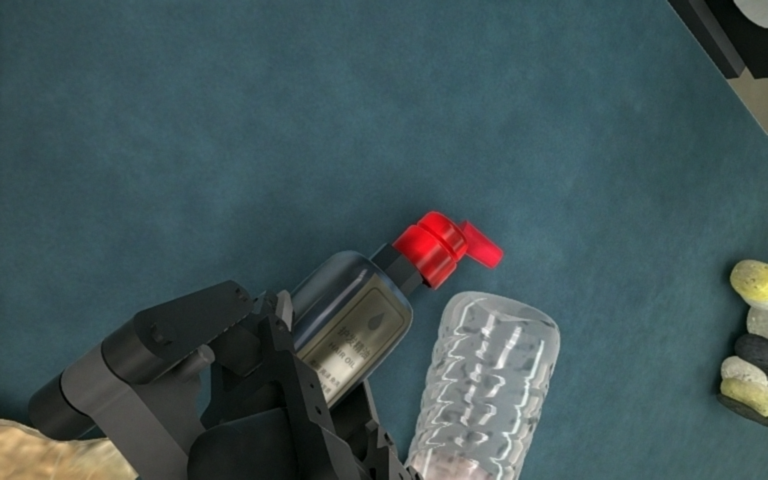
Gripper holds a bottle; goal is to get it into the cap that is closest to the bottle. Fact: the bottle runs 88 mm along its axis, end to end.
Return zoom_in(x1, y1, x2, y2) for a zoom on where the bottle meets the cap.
zoom_in(300, 190, 520, 410)
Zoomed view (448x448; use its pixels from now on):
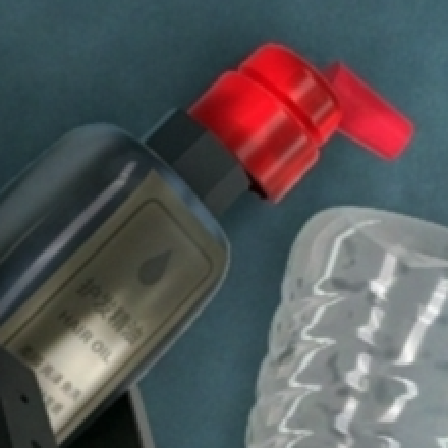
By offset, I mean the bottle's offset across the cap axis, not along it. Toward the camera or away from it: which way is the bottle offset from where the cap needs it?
Toward
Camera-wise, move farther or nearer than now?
Farther
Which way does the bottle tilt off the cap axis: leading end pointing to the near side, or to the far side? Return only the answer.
far side
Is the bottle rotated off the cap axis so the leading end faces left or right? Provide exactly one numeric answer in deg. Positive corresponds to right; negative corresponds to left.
1
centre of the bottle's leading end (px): (209,145)
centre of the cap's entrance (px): (227,161)
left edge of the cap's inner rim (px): (187,122)
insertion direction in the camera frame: [0.69, -0.71, 0.13]
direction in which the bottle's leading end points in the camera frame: [0.70, -0.69, 0.20]
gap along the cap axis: 1.9 mm
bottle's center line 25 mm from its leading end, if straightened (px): (135,223)
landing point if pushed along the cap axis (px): (215,140)
